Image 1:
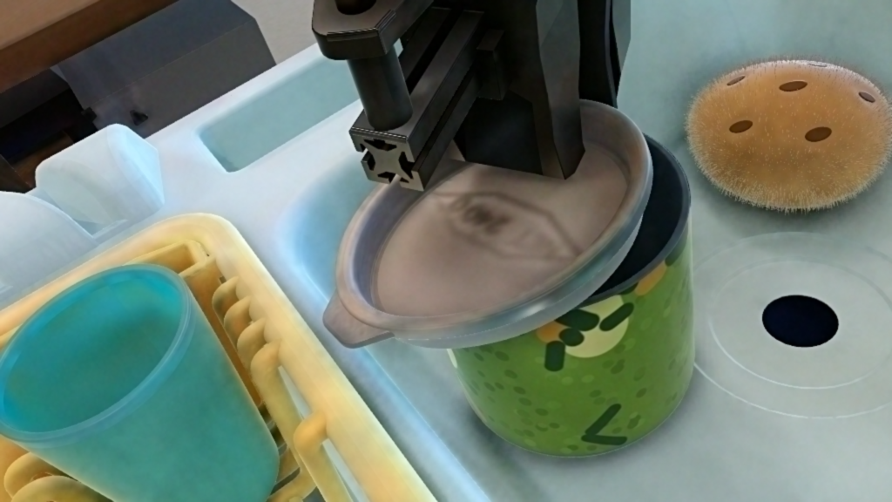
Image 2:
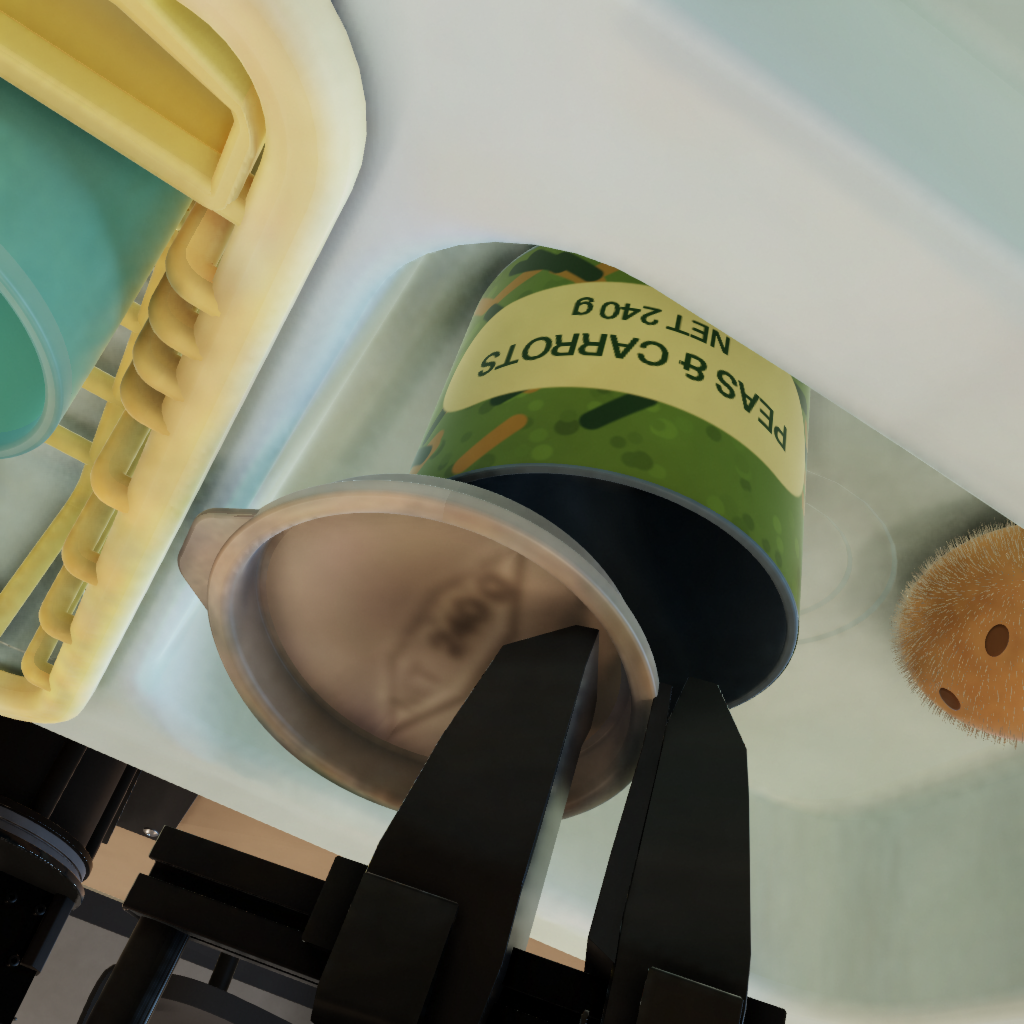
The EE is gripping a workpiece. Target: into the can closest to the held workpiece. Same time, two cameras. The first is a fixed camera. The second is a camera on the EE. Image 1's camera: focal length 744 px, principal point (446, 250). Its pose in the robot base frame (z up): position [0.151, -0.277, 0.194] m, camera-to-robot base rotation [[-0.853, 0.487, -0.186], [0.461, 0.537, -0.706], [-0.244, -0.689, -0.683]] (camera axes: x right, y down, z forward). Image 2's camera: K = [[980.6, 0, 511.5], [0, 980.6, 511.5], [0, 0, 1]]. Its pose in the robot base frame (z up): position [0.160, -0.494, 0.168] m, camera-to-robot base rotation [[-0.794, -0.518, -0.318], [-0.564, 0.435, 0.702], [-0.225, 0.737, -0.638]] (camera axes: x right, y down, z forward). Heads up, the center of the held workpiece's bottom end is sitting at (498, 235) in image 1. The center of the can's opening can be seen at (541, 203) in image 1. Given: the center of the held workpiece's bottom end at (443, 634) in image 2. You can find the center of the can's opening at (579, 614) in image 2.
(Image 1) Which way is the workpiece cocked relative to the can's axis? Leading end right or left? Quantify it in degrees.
10.3° right

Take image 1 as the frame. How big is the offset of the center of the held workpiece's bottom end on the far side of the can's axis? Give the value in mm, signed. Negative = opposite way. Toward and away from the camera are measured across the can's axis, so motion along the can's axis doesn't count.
-15.8

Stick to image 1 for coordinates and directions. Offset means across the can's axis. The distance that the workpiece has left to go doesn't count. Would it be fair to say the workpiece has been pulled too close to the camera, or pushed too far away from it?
pulled

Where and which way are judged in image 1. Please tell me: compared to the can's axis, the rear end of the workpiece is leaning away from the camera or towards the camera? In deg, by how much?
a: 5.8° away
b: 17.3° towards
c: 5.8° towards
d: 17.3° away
a

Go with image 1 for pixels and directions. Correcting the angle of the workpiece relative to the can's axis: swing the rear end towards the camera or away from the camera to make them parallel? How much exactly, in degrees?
5.8° towards
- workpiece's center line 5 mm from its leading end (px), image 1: (489, 217)
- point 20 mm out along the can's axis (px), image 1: (525, 131)
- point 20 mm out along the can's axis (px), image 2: (552, 731)
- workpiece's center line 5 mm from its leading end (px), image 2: (433, 658)
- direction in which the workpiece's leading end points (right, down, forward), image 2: [0.23, -0.59, 0.78]
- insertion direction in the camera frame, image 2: [0.23, -0.74, 0.64]
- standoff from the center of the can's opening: 8.4 mm
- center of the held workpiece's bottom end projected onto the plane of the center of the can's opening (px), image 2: (457, 589)
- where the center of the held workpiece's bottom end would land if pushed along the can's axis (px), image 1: (506, 264)
